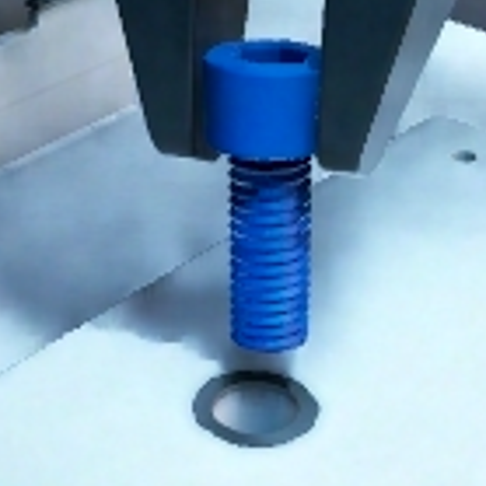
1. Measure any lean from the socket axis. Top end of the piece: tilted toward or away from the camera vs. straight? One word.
away
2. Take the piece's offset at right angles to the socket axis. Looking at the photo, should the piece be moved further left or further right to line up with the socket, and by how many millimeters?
Further left, 1 mm
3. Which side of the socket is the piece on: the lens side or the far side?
the far side
